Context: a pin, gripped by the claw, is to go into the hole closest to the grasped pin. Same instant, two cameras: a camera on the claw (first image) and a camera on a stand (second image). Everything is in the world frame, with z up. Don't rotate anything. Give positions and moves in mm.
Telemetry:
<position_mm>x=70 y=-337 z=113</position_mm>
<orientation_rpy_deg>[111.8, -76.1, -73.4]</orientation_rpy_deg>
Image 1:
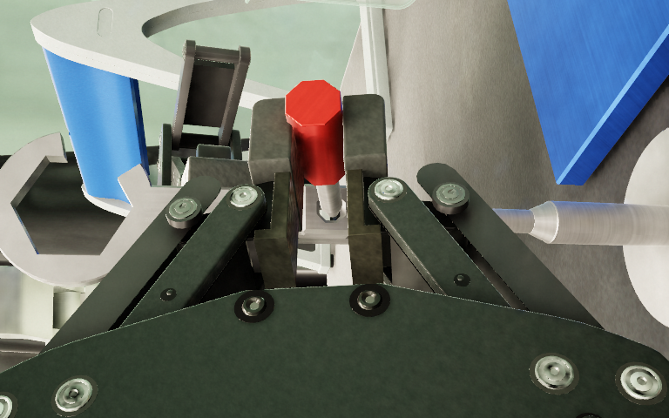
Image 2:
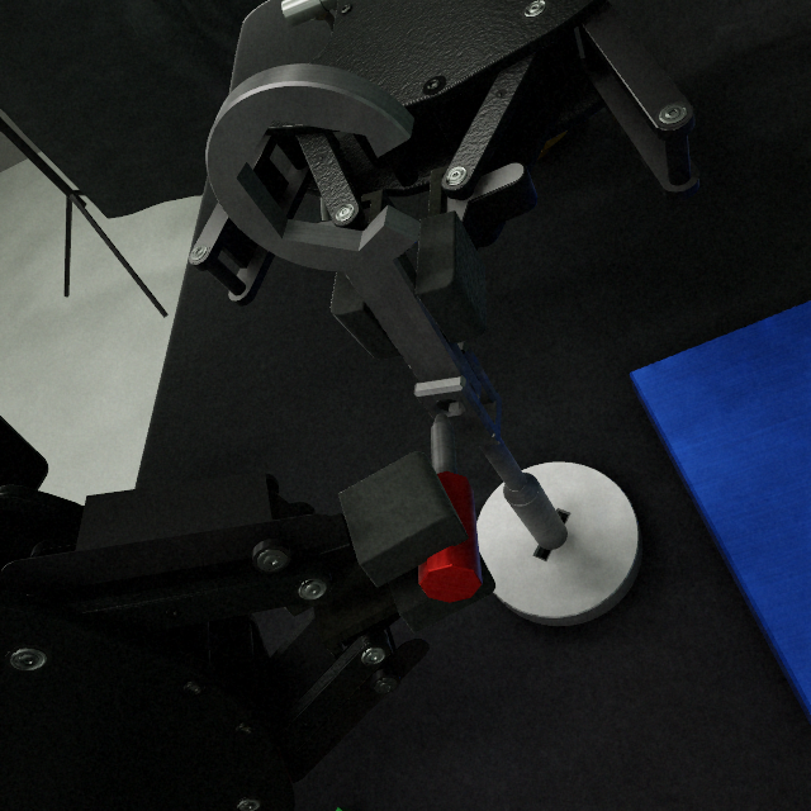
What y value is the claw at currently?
-337 mm
